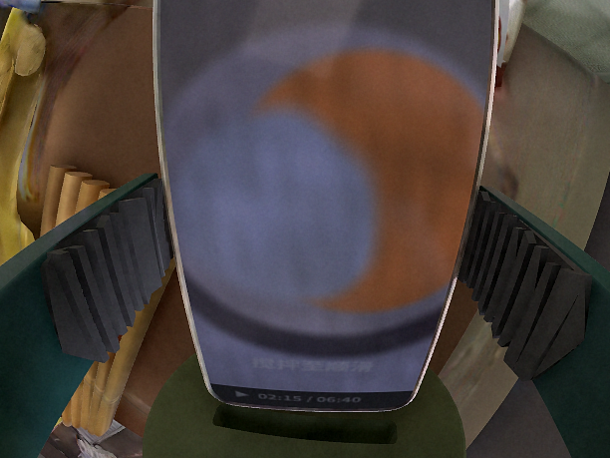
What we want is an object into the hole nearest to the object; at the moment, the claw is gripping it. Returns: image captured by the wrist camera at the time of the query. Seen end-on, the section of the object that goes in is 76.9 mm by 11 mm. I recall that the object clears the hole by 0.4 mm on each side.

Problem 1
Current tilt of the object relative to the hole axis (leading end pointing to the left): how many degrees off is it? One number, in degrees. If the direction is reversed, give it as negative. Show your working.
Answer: Leading end at [310, 402]
50 mm back along its center line: [315, 301]
If it were straight, that would be at [312, 304]
The difference has a component of 3.3 px to the right
At about 3.54 px/mm, that's 3.3 / 3.54 = 0.9 mm
Its back end leans asin(0.9 / 50) = 1° that way, so its leading end points to the left
Answer: 1
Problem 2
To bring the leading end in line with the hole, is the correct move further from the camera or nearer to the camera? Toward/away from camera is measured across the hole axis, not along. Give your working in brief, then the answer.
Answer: Leading end at [310, 402], hole at [304, 427]
Gap along the axis ≈ 16.9 mm
Pushed straight in, it lands at [310, 423]
Its miss has a component of 3.9 px further from the camera
Scale that way ≈ 1.99 px/mm
Offset = 3.9 / 1.99 = 2.0 mm
Answer: Nearer
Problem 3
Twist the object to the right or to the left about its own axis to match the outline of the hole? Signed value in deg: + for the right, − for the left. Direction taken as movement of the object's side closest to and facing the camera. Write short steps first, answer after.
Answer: Across its leading end, its midline runs from [225, 395] to [395, 402]
Matched to the hole, that would run from [226, 390] to [396, 407]
So it's rolled about 5° to the right
Answer: -5
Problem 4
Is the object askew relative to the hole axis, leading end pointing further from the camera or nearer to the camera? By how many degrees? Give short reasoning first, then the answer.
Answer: Leading end at [310, 402]
50 mm back along its center line: [315, 301]
If it were straight, that would be at [312, 304]
The difference has a component of 2.9 px further from the camera
At about 2.25 px/mm, that's 2.9 / 2.25 = 1.3 mm
Its back end leans asin(1.3 / 50) = 1° that way, so its leading end points nearer to the camera
Answer: Nearer, 1°
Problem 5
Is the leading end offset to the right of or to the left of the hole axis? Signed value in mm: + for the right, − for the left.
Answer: 2.5
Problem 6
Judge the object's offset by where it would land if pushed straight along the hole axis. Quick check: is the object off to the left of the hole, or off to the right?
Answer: It's off to the right.
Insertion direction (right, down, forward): [-0.01, 0.88, 0.47]
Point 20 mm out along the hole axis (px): [303, 402]
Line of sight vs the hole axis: 29°
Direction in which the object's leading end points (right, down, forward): [-0.03, 0.90, 0.44]
